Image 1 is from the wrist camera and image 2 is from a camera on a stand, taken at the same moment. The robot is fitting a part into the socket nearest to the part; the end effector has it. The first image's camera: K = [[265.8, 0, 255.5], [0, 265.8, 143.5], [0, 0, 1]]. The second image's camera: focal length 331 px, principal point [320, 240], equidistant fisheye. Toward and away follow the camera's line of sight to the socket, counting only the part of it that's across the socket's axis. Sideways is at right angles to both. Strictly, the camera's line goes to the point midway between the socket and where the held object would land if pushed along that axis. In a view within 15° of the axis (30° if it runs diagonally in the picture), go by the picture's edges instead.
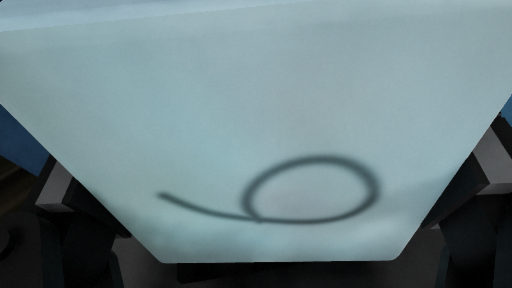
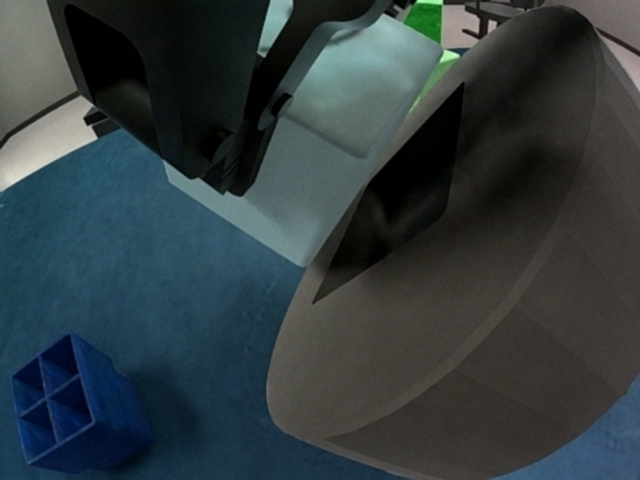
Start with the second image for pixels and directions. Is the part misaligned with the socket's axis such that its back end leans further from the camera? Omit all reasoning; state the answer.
Yes

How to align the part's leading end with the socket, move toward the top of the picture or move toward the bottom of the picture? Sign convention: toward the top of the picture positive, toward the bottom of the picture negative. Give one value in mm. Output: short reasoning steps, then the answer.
Leading end at [376, 161], socket at [390, 192]
Gap along the axis ≈ 10.2 mm
Pushed straight in, it lands at [399, 177]
Its miss has a component of 17.0 px toward the top of the picture
Scale that way ≈ 2.81 px/mm
Offset = 17.0 / 2.81 = 6.0 mm
Final answer: -6.0

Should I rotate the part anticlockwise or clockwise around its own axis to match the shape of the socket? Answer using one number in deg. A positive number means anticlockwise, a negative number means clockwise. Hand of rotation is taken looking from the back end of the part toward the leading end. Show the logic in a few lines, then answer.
Across its leading end, its midline runs from [327, 232] to [408, 113]
Matched to the socket, that would run from [331, 225] to [404, 120]
So it's rolled about 7° clockwise
Final answer: 7

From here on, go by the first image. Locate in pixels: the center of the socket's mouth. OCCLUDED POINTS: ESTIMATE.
[262, 174]

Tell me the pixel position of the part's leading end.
[271, 168]

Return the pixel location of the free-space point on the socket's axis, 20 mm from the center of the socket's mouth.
[253, 149]

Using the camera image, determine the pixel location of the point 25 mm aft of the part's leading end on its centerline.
[267, 119]

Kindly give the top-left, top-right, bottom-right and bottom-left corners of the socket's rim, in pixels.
[183, 126], [324, 95], [384, 249], [175, 285]

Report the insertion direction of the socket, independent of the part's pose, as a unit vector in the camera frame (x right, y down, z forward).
[0.19, 0.56, 0.80]

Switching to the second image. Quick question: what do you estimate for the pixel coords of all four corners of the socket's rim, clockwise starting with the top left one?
[464, 79], [445, 215], [310, 306], [367, 182]

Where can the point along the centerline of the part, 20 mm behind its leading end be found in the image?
[327, 131]

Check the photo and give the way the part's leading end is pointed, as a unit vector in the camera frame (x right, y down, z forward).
[0.84, 0.55, -0.04]

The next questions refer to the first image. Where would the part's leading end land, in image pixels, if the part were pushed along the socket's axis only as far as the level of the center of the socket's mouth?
[274, 180]
